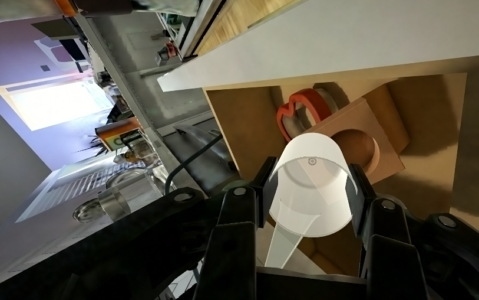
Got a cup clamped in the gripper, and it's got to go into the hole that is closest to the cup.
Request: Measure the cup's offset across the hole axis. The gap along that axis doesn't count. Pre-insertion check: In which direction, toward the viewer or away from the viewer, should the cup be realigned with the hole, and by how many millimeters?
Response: Away from the viewer, 7.6 mm
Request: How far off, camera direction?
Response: 7.6 mm too close to the camera.
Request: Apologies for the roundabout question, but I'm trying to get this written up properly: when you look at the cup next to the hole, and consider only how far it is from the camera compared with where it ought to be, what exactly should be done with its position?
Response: Move it farther from the camera
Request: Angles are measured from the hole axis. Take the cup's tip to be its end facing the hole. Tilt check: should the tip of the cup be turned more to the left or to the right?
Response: right
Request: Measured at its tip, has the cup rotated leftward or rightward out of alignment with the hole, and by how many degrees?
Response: Leftward, 3°
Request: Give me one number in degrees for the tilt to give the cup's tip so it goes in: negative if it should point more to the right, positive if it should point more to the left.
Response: -3°
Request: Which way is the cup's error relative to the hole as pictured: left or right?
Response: Left
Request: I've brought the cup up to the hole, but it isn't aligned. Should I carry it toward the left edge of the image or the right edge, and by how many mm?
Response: The right edge, 29.9 mm
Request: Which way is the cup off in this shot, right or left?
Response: It's off to the left.
